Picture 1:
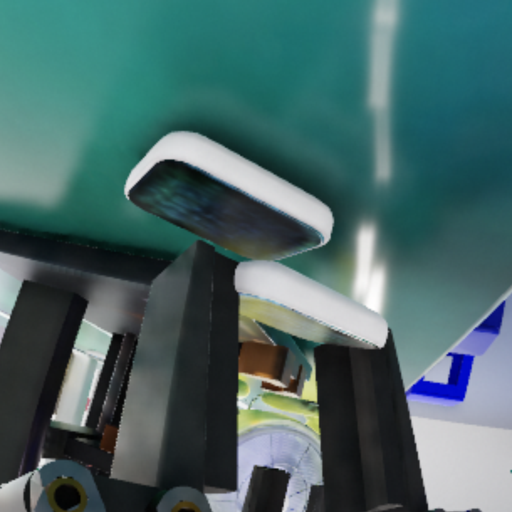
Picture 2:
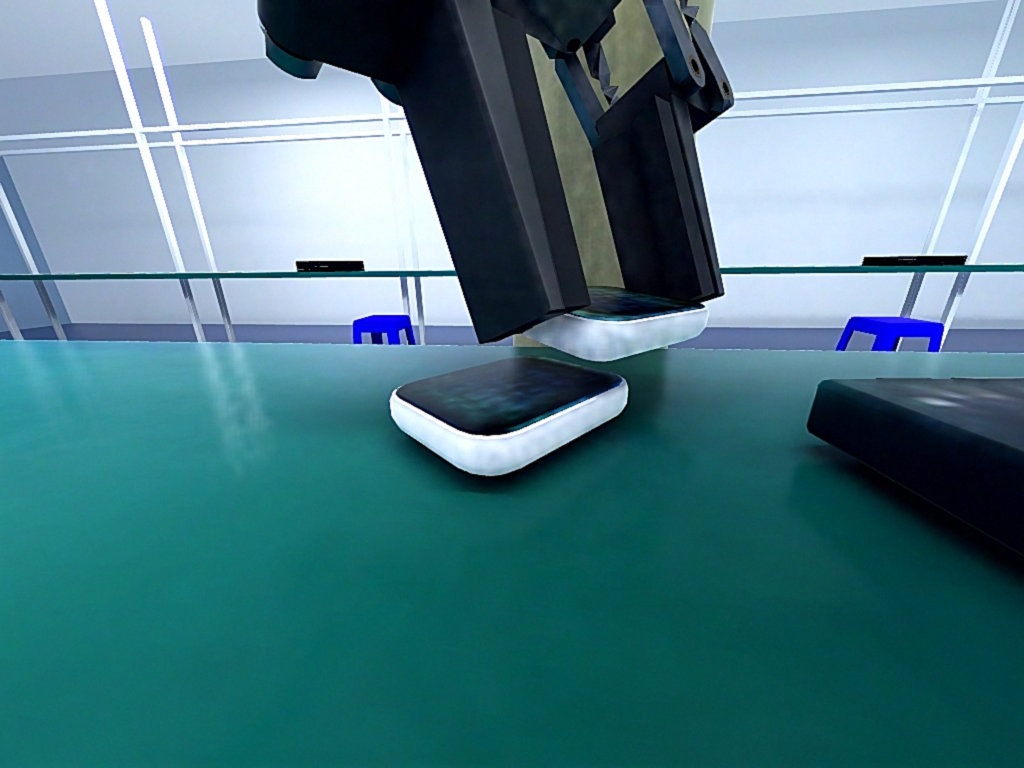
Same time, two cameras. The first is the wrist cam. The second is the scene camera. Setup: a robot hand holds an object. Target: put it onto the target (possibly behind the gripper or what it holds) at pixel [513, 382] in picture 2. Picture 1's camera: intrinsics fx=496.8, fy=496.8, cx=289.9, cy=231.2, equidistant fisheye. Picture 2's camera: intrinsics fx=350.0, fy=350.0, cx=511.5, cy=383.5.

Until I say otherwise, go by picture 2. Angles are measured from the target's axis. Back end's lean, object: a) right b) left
a

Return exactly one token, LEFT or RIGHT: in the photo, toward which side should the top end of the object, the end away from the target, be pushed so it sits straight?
LEFT

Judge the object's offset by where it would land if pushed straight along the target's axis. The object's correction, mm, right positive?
-20.4 mm

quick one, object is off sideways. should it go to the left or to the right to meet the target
to the left

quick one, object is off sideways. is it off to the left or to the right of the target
to the right

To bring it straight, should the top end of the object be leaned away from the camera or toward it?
Lean it 4 degrees away from the camera.

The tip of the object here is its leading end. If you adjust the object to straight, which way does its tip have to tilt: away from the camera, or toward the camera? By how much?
Toward the camera, 4 degrees

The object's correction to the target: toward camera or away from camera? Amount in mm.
Toward camera, 19.9 mm.

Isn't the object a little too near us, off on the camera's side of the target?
No
